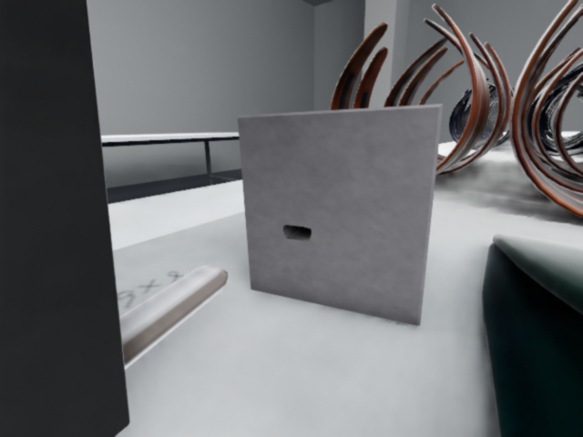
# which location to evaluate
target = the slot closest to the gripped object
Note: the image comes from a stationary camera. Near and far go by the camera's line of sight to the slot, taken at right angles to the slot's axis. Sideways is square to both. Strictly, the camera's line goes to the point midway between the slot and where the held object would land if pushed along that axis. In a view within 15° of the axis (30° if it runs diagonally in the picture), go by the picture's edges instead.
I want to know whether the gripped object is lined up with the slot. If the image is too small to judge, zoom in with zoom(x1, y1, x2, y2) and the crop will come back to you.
zoom(60, 150, 310, 400)
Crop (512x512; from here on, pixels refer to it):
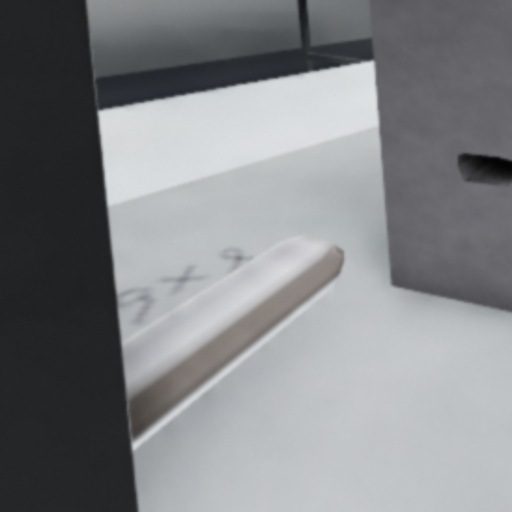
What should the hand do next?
Tilt the gripped object's rear end 6° to the near side, pivoting on its leading end. Move the gripped object 3.4 mm toward the bottom of the picture and 0.6 mm to the near side. Then slide it straight in.
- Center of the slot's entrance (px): [486, 170]
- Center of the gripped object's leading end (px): [323, 253]
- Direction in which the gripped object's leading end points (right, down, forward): [0.47, -0.34, 0.82]
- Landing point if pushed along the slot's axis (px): [469, 153]
